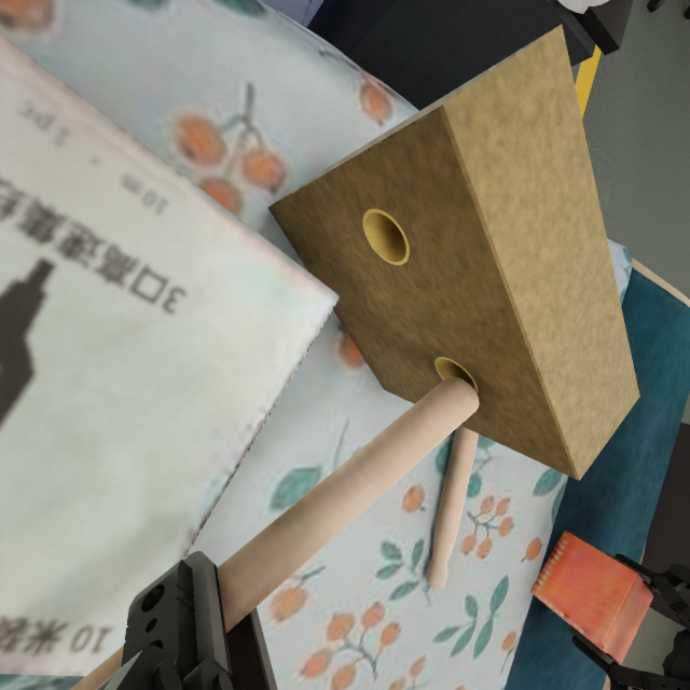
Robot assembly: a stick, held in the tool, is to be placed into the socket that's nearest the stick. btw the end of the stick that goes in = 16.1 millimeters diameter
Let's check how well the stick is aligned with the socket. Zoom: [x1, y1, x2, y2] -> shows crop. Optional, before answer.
[400, 320, 600, 520]
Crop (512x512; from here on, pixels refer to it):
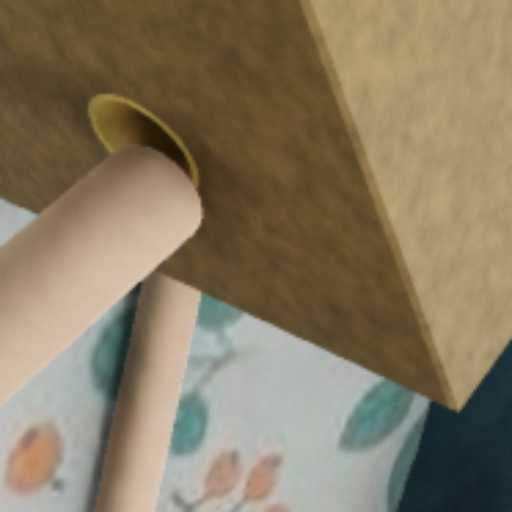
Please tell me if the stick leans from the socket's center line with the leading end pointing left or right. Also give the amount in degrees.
6° right
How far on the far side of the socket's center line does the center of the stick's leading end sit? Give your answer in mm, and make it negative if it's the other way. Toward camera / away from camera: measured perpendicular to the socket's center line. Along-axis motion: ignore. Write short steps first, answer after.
Leading end at (172, 175), socket at (141, 144)
Gap along the axis ≈ 2.1 mm
Pushed straight in, it lands at (181, 166)
Its miss has a component of 10.3 px towards the camera
Scale that way ≈ 2.86 px/mm
Offset = 10.3 / 2.86 = 3.6 mm
Final answer: -3.6
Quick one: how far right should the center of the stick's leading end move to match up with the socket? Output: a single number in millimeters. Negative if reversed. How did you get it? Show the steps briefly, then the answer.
Leading end at (172, 175), socket at (141, 144)
Gap along the axis ≈ 2.1 mm
Pushed straight in, it lands at (181, 166)
Its miss has a component of 43.6 px right
Scale that way ≈ 6.76 px/mm
Offset = 43.6 / 6.76 = 6.4 mm
Final answer: -6.4
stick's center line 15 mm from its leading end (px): (102, 235)
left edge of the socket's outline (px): (96, 105)
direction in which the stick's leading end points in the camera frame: [0.78, -0.56, 0.27]
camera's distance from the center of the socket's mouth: 15.0 cm
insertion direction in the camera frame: [0.72, -0.63, 0.29]
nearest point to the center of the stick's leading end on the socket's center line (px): (133, 153)
